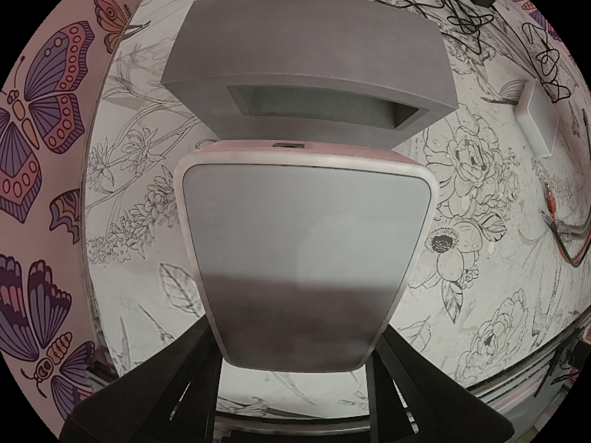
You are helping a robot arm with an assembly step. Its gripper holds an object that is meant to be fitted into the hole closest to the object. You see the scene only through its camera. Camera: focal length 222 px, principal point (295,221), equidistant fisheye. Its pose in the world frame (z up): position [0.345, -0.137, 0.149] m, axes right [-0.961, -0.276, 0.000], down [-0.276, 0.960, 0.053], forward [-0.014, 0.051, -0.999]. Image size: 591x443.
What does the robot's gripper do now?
Tilt the object's tail end 24° nearer to the camera, pivoting on its leading end. Move the object 5 mm to the right and 31 mm further from the camera. Then guide it straight in.

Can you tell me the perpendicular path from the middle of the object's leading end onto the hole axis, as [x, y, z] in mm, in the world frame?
[-7.8, -1.6, -30.7]

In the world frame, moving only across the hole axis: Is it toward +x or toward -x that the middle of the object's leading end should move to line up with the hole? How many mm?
-x, 8 mm

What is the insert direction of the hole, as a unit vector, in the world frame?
[0.21, -0.98, 0.00]

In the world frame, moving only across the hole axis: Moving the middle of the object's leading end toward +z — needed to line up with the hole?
no

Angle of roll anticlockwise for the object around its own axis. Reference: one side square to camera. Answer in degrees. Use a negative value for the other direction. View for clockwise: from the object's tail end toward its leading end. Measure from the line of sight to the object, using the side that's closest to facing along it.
-3

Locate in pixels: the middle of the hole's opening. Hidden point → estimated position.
(328,106)

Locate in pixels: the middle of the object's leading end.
(310,145)

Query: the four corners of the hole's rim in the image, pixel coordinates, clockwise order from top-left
(237,87), (420,108), (394,129), (250,114)

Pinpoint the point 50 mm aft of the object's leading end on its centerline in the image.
(300,291)

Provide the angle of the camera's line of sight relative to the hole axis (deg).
63°

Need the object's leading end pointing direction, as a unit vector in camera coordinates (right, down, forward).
[0.05, -0.89, -0.46]

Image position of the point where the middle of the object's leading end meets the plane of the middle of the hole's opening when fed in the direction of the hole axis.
(315,60)

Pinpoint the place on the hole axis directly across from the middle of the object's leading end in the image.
(325,169)
